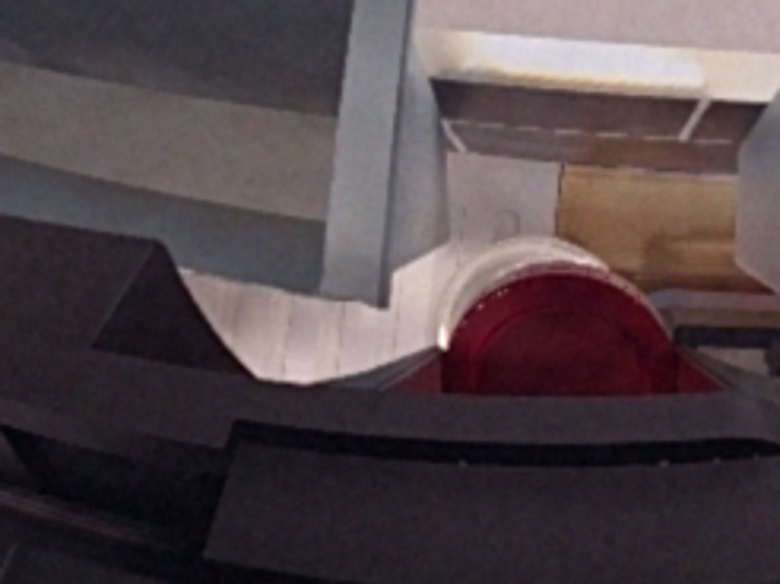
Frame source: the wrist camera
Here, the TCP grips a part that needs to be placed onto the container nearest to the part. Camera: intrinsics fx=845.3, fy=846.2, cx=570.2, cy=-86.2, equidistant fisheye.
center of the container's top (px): [527, 335]
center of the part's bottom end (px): [560, 367]
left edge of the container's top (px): [437, 332]
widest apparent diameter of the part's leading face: 224 px
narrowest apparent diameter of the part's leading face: 207 px
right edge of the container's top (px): [618, 335]
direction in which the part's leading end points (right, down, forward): [0.00, 0.29, 0.96]
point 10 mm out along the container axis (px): [524, 337]
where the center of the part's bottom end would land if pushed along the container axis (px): [560, 366]
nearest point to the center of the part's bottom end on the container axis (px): [526, 336]
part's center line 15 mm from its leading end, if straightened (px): [558, 373]
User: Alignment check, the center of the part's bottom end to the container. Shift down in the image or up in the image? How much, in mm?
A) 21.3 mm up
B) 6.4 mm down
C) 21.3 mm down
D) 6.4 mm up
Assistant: D
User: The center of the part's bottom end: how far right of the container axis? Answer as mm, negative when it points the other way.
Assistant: 6.7
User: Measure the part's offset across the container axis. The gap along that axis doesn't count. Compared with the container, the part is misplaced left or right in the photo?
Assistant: Right
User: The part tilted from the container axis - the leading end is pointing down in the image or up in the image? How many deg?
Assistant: up, 10 deg
